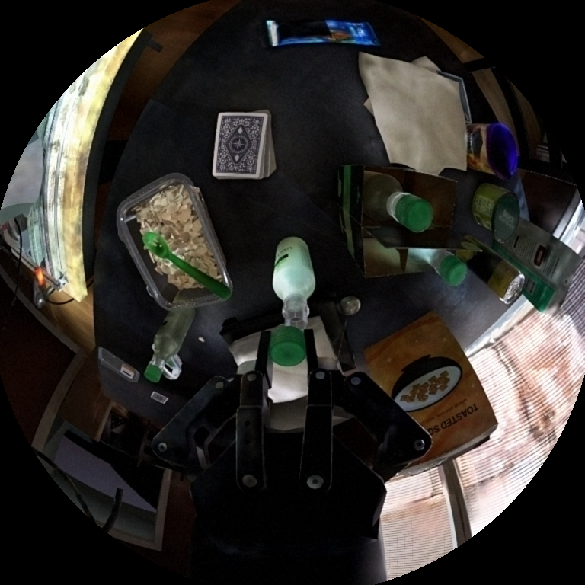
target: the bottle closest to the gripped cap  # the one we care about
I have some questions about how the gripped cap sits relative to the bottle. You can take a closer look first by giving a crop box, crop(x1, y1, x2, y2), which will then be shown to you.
crop(230, 240, 350, 360)
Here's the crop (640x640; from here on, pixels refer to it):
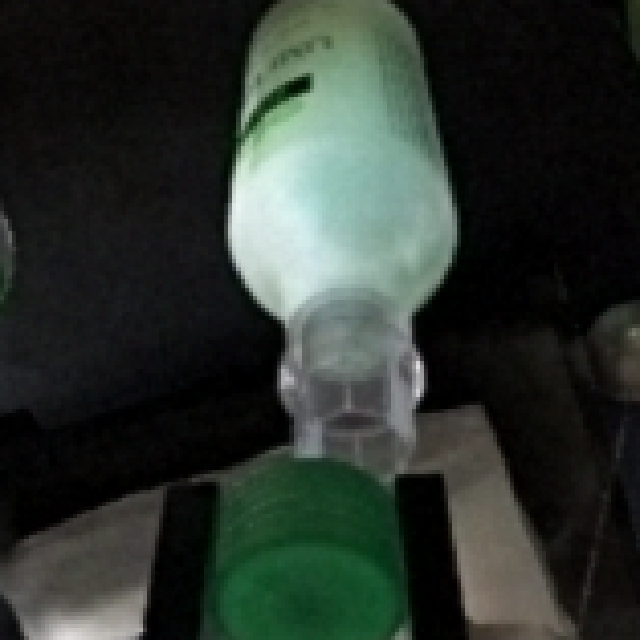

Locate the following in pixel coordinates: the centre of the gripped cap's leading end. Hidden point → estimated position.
(310,524)

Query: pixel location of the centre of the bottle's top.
(354,451)

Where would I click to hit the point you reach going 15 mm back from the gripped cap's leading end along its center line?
(309,595)

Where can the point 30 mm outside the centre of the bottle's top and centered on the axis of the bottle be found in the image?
(361,593)

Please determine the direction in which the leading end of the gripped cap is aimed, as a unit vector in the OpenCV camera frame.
[-0.01, -0.43, 0.90]

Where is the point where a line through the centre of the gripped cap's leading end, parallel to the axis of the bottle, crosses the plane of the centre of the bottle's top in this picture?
(309,393)

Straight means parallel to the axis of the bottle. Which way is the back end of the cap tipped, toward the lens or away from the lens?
Toward the lens

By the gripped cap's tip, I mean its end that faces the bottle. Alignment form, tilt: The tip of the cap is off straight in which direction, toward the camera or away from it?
The tip is off straight by 9° away from the camera.

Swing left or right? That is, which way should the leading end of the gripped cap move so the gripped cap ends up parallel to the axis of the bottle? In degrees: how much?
Left, 1°

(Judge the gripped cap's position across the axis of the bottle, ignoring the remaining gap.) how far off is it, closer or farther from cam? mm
closer, 13 mm

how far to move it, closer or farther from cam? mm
farther, 13 mm

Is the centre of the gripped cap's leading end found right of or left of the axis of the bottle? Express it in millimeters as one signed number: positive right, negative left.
-7

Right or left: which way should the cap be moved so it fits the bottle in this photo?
right
